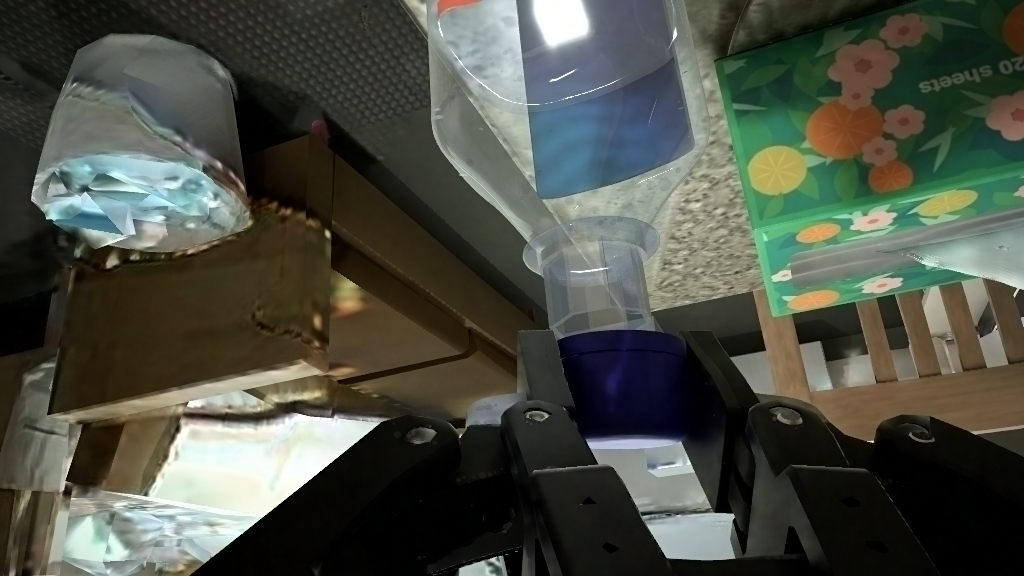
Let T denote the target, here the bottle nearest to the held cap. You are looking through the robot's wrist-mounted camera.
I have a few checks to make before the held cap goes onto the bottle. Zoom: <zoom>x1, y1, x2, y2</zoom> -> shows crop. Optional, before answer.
<zoom>470, 220, 770, 520</zoom>
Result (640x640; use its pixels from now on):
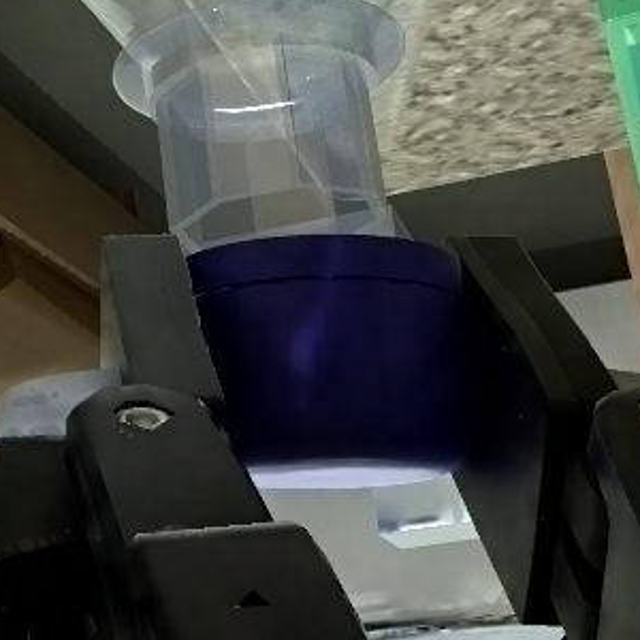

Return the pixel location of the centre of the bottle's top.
[279, 224]

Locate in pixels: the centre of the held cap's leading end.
[313, 270]

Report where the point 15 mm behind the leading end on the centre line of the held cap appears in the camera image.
[319, 418]

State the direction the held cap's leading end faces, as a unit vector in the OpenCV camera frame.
[0.00, -0.95, 0.31]

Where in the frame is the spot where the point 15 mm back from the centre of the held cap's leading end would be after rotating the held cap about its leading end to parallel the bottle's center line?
[333, 415]

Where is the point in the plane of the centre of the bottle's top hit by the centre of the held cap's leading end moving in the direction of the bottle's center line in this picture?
[302, 197]

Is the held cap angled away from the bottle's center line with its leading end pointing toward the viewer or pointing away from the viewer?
toward

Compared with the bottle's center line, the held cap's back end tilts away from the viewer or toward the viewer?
away

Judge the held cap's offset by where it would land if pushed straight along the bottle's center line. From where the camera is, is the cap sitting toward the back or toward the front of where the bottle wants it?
front

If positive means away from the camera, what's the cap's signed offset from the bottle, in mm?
-7.3 mm

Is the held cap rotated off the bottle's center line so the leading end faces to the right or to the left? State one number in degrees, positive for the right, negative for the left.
5

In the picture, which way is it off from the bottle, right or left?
right

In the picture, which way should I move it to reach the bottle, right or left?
left
